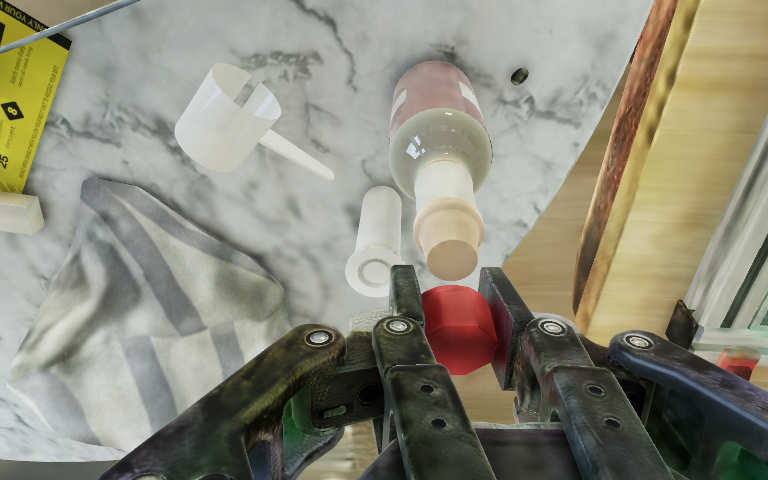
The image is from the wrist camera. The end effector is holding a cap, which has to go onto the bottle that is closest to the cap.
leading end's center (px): (448, 311)
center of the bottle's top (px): (452, 261)
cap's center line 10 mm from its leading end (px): (452, 338)
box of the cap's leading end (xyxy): [409, 284, 487, 336]
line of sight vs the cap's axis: 50°
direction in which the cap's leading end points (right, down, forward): [-0.03, -0.66, 0.75]
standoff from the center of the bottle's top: 26.3 mm
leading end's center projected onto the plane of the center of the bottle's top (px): (443, 262)
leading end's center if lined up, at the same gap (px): (458, 311)
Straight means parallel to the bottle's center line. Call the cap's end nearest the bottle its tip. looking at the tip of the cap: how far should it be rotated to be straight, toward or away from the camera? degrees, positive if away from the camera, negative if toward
+9°
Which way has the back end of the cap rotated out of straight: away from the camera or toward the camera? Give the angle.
Away from the camera, 9°
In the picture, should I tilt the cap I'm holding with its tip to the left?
No
